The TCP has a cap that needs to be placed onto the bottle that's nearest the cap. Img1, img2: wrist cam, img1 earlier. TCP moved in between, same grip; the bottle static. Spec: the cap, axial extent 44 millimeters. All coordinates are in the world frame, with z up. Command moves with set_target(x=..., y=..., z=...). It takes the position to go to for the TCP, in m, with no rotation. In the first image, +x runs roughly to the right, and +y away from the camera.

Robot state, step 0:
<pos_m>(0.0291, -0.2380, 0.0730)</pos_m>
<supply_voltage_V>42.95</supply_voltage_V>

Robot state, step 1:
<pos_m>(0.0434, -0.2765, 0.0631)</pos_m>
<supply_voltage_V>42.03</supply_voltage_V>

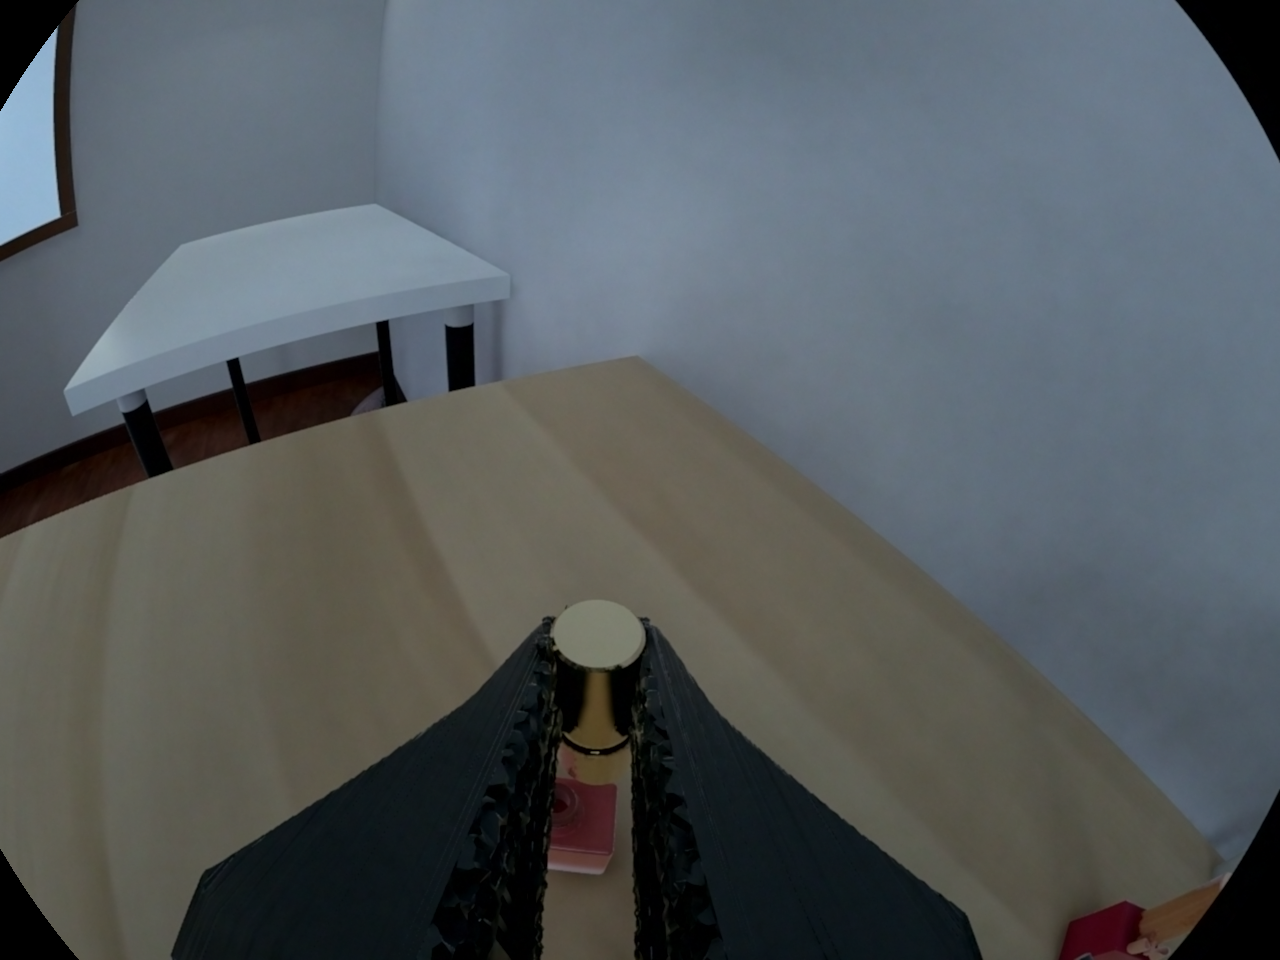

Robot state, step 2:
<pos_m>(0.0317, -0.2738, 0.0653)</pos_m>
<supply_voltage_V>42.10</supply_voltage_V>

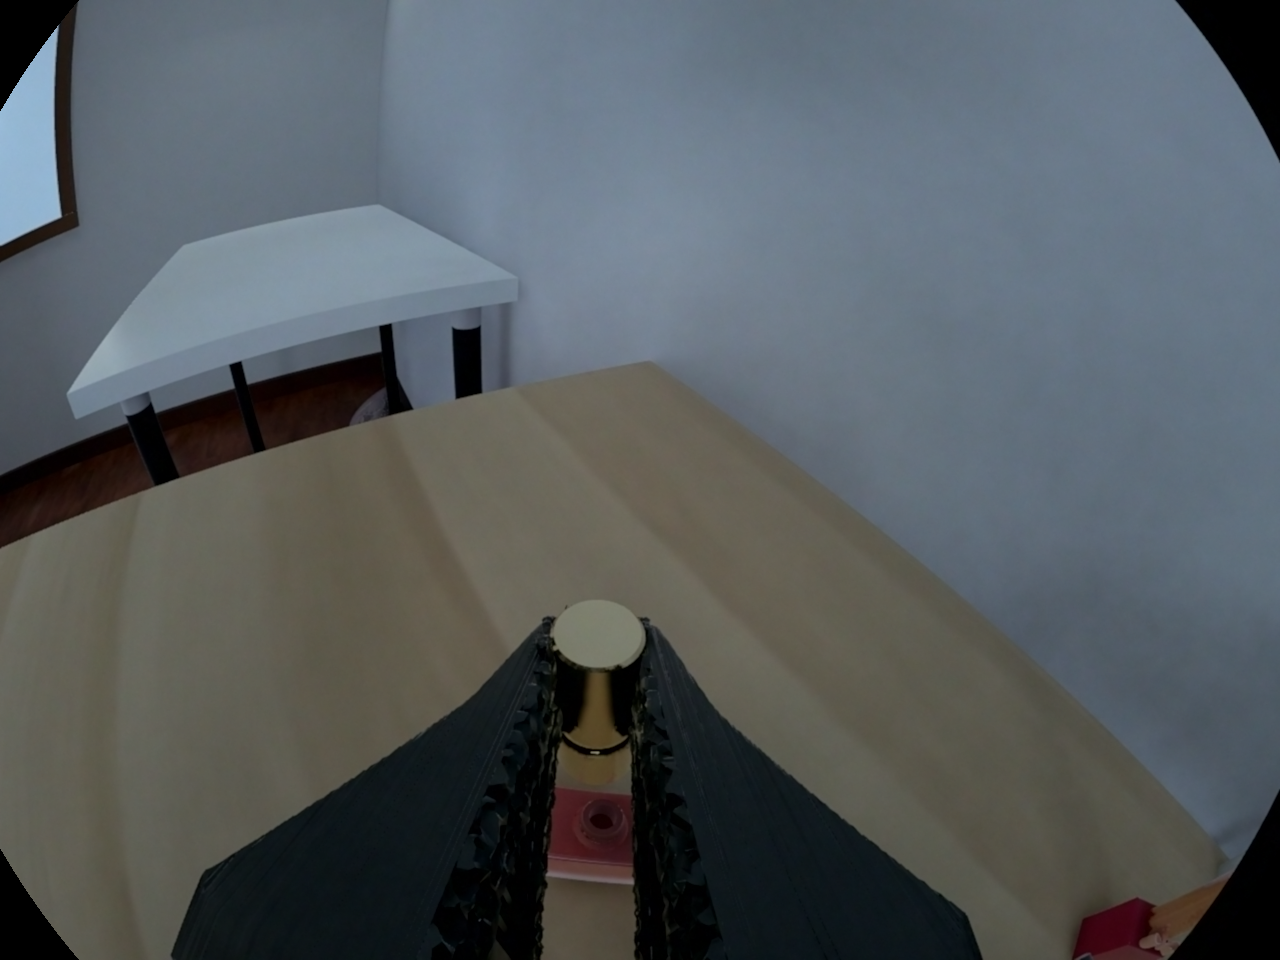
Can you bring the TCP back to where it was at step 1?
set_target(x=0.0434, y=-0.2765, z=0.0631)
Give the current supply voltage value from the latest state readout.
42.10 V
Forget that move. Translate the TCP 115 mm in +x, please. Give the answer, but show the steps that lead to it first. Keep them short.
Now at (0.0317, -0.2738, 0.0653)
Move by (0.1150, 0.0000, 0.0000)
x: 0.0317 + 0.1150 = 0.1467
y: -0.2738 + 0.0000 = -0.2738
z: 0.0653 + 0.0000 = 0.0653
Answer: set_target(x=0.1467, y=-0.2738, z=0.0653)
